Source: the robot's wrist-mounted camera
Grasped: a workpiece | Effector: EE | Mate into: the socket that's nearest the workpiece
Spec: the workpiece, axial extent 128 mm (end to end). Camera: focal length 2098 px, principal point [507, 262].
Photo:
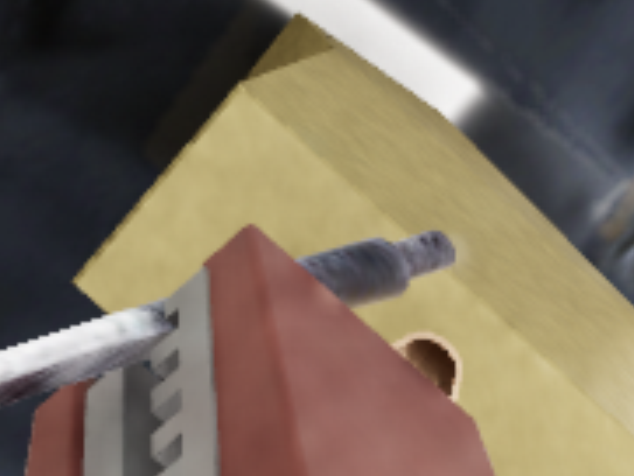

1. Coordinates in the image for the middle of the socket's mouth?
[423, 374]
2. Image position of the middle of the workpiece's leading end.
[441, 248]
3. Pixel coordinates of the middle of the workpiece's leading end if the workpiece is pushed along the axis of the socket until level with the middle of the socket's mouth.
[452, 236]
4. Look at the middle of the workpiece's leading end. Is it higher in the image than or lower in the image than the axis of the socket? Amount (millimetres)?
Higher, 10.6 mm
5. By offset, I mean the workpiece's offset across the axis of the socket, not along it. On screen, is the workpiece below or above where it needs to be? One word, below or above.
above
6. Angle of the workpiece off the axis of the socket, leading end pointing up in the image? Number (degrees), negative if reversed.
-1
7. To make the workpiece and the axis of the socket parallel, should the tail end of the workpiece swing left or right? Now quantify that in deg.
Right, 15°
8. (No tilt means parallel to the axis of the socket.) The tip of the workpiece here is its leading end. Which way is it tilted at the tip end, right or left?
right
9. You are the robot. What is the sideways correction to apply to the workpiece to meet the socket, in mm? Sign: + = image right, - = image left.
-2.3 mm
